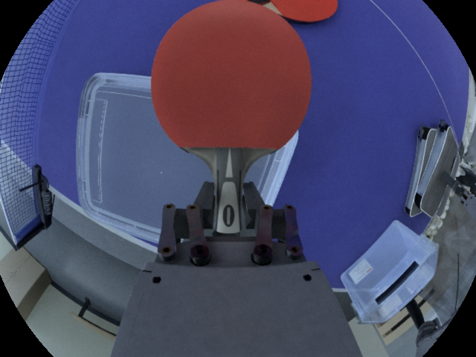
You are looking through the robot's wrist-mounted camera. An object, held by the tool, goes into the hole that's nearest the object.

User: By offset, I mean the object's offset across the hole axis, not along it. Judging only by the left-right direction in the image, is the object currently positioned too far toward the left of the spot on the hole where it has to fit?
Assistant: No
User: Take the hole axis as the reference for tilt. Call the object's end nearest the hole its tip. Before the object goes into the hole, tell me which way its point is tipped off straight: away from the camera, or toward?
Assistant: Away
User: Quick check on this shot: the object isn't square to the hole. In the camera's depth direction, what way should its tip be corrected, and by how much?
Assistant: Toward the camera, 3.5°
